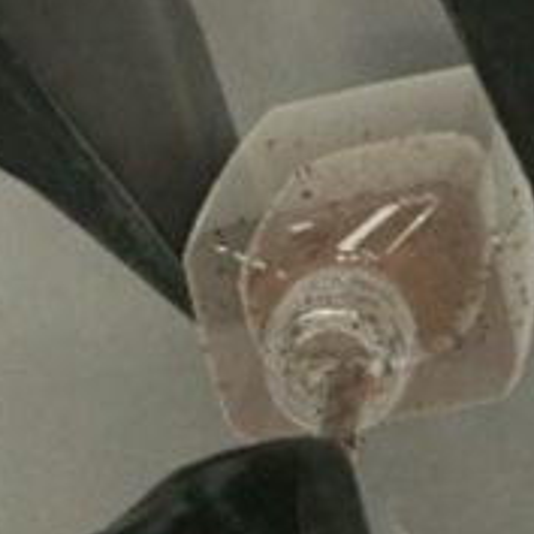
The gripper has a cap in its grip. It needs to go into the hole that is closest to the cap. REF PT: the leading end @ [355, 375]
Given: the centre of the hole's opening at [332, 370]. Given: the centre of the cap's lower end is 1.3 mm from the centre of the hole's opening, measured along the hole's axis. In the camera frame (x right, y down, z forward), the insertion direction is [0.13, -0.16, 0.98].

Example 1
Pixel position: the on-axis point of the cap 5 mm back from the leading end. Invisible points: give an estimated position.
[347, 410]

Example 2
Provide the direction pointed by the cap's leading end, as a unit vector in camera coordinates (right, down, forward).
[0.11, -0.26, 0.96]

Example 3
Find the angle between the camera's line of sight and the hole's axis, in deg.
25°

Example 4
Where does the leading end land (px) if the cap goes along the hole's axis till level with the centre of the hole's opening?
[357, 368]

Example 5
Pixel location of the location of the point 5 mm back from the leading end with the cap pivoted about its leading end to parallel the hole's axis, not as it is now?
[346, 403]

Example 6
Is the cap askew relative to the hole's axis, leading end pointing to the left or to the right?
Left

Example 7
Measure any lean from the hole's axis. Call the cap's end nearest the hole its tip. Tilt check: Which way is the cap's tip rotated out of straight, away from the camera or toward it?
The tip is rotated 5° toward the camera.

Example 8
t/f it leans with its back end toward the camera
false

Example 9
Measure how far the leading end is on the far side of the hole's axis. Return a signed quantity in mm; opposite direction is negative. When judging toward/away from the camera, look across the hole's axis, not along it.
-1

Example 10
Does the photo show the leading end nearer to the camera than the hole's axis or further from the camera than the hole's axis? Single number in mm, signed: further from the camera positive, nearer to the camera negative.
-1
